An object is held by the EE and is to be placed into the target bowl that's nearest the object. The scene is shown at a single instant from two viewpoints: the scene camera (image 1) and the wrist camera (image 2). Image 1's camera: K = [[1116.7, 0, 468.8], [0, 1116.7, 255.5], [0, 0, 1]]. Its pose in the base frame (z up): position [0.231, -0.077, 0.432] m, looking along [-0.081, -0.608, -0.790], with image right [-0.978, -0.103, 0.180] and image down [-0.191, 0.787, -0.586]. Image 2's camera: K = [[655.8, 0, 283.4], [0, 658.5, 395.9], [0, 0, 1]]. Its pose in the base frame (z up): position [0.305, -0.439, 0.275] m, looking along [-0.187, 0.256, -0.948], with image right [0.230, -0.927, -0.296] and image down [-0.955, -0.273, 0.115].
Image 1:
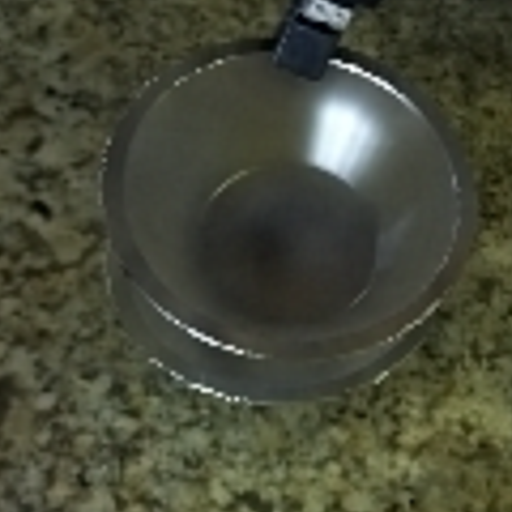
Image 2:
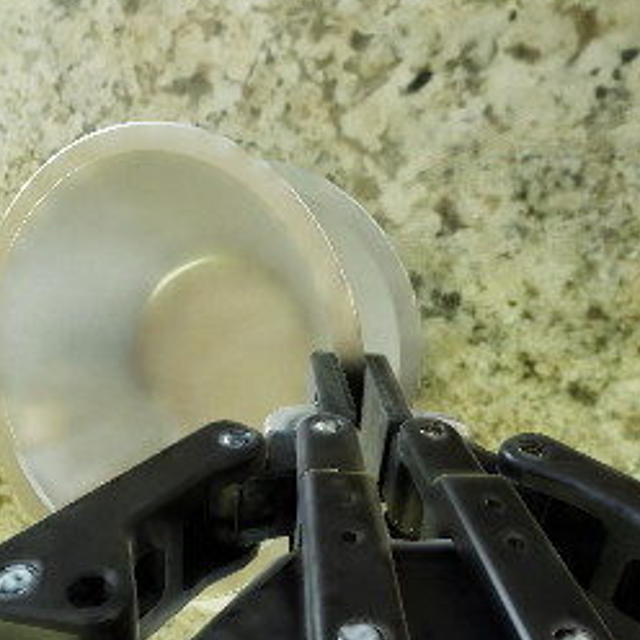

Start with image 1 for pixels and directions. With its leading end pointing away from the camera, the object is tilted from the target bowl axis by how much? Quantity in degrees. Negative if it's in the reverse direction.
9
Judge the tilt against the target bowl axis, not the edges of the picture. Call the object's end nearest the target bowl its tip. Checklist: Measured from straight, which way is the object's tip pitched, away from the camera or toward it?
The tip is pitched 9° away from the camera.
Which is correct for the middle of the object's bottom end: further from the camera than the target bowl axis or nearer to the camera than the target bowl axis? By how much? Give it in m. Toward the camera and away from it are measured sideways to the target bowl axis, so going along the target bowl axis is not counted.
0.0005 m further
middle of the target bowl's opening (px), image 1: (281, 254)
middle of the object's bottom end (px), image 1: (285, 245)
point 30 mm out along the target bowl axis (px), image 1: (284, 210)
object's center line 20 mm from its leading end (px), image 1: (289, 222)
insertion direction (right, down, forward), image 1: [-0.18, 0.59, 0.79]
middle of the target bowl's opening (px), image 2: (228, 353)
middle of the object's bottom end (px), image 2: (223, 359)
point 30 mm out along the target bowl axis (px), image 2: (194, 358)
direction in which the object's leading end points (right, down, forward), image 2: [0.44, -0.13, 0.89]
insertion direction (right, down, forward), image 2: [0.30, -0.11, 0.95]
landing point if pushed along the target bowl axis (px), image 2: (229, 358)
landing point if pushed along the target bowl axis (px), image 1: (285, 254)
